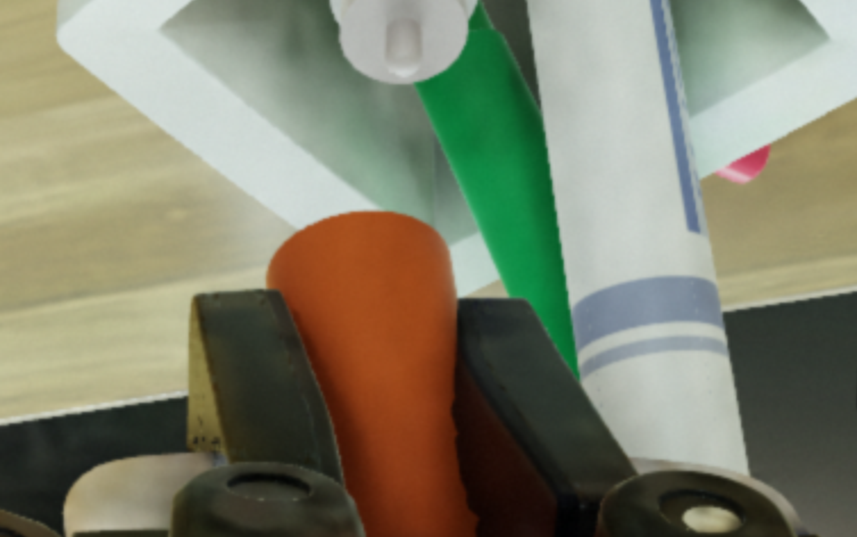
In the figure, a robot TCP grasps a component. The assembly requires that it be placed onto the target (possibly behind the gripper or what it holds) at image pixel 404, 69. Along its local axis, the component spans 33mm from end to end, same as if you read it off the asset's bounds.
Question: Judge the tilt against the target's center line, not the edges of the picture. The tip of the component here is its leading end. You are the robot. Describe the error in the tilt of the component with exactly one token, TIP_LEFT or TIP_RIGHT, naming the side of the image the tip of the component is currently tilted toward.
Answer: TIP_LEFT
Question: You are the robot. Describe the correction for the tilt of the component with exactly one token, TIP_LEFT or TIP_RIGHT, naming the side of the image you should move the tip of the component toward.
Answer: TIP_RIGHT
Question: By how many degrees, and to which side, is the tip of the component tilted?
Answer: 5° to the left
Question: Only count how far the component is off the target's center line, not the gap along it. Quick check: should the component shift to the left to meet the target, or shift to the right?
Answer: It should shift to the right.
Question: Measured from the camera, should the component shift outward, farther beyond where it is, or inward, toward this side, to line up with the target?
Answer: Outward
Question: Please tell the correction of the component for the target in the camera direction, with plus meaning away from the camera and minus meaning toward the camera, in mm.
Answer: +2.0 mm
